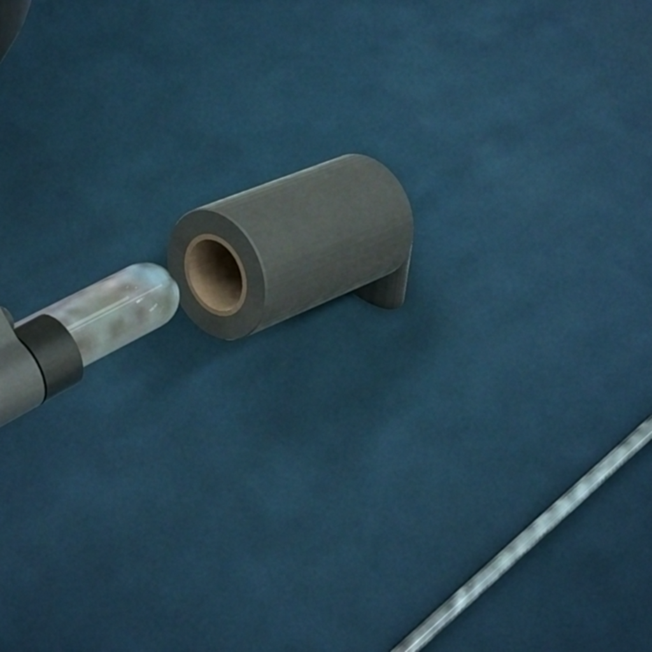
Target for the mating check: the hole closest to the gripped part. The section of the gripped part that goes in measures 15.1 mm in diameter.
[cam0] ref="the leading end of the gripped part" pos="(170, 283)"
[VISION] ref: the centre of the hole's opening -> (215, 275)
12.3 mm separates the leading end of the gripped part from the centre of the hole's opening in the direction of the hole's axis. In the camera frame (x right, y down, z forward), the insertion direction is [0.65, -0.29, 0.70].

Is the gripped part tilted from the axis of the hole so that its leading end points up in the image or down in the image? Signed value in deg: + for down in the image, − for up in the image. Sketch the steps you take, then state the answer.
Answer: Leading end at (170, 283)
20 mm back along its center line: (103, 317)
If it were straight, that would be at (106, 308)
The difference has a component of 7.3 px down in the image
At about 4.54 px/mm, that's 7.3 / 4.54 = 1.6 mm
Its back end leans asin(1.6 / 20) = 5° that way, so its leading end points up in the image
=> -5
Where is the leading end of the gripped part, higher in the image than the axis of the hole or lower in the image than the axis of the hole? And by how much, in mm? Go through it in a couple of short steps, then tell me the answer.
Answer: Leading end at (170, 283), hole at (215, 275)
Gap along the axis ≈ 12.3 mm
Pushed straight in, it lands at (207, 268)
Its miss has a component of 8.8 px up in the image
Scale that way ≈ 4.32 px/mm
Offset = 8.8 / 4.32 = 2.0 mm
=> 2.0 mm higher
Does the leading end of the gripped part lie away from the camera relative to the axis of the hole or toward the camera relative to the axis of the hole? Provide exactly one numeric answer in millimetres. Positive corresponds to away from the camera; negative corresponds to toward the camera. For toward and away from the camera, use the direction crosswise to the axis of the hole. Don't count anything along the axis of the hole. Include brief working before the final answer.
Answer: Leading end at (170, 283), hole at (215, 275)
Gap along the axis ≈ 12.3 mm
Pushed straight in, it lands at (207, 268)
Its miss has a component of 4.3 px away from the camera
Scale that way ≈ 2.9 px/mm
Offset = 4.3 / 2.9 = 1.5 mm
=> 1.5
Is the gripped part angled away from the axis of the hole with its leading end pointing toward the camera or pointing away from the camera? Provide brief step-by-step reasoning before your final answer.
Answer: If it were straight, the gripped part would be seen about 49° from end-on
It's seen about 56° from end-on
Its back end leans 56 - 49 = 7° away from the camera, so its leading end points toward the camera
=> toward
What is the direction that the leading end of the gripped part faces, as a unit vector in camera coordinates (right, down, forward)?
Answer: [0.69, -0.39, 0.60]
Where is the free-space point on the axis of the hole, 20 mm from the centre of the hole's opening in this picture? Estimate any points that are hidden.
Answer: (153, 299)
